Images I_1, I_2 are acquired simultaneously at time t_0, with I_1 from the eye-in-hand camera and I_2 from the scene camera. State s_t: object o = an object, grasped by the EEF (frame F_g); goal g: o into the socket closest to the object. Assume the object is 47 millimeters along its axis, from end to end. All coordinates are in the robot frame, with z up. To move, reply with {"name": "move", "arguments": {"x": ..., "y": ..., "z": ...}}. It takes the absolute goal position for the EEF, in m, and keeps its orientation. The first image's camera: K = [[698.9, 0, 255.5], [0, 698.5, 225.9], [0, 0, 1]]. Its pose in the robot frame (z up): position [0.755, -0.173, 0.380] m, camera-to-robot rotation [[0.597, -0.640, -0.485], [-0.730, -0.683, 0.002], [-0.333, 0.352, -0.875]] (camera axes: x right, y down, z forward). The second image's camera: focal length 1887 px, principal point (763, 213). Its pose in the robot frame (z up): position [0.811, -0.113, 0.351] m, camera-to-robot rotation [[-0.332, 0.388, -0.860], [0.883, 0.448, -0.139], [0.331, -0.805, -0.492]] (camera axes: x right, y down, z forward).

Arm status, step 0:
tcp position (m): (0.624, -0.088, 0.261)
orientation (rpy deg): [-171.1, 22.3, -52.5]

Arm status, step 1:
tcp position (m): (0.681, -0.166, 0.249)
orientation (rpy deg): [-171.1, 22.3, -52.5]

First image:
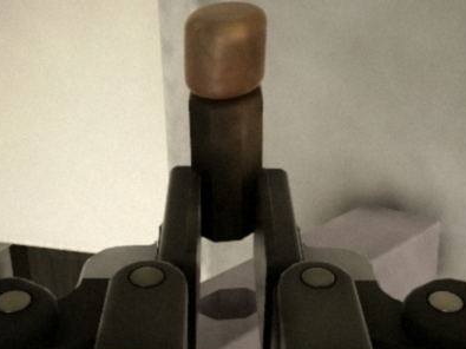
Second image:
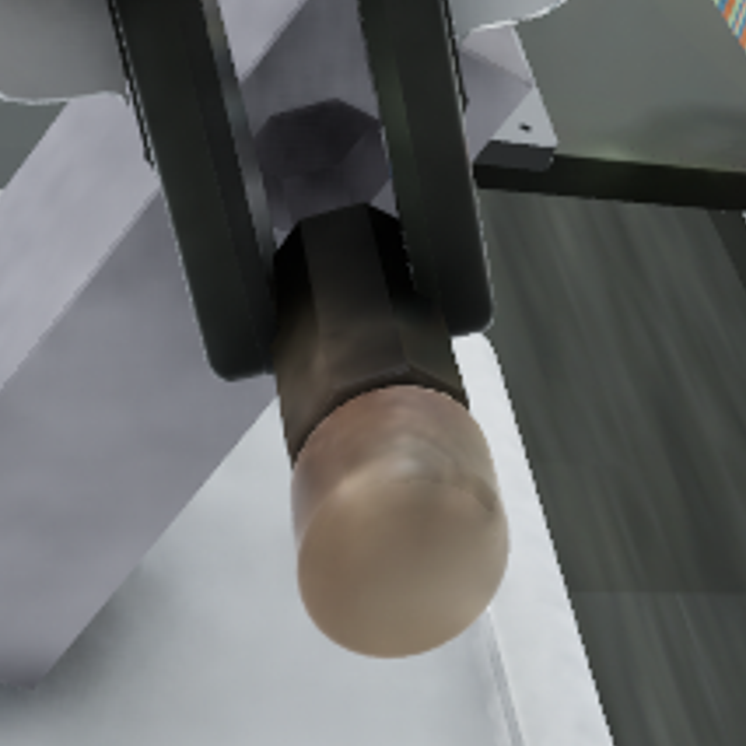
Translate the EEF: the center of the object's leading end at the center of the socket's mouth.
{"name": "move", "arguments": {"x": 0.666, "y": -0.178, "z": 0.247}}
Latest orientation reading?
[-171.1, 22.3, -52.5]
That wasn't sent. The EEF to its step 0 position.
{"name": "move", "arguments": {"x": 0.624, "y": -0.088, "z": 0.261}}
